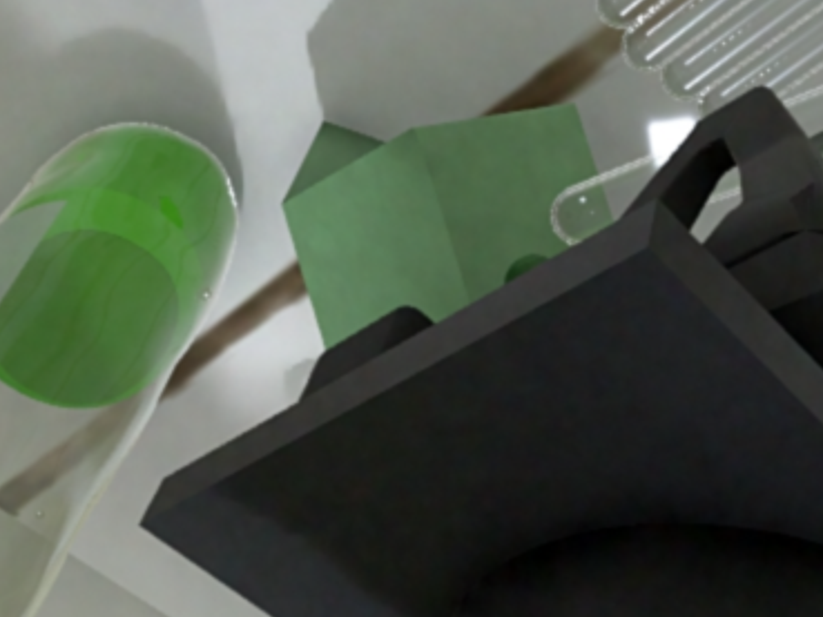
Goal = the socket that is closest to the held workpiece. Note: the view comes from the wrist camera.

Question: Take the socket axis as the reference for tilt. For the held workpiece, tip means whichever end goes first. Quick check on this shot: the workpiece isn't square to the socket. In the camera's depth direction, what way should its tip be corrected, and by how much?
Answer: Away from the camera, 2.6°
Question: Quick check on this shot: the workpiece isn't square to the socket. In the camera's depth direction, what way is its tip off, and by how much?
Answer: Toward the camera, 2.6°
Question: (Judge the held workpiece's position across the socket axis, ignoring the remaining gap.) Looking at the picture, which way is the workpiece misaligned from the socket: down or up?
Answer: Up
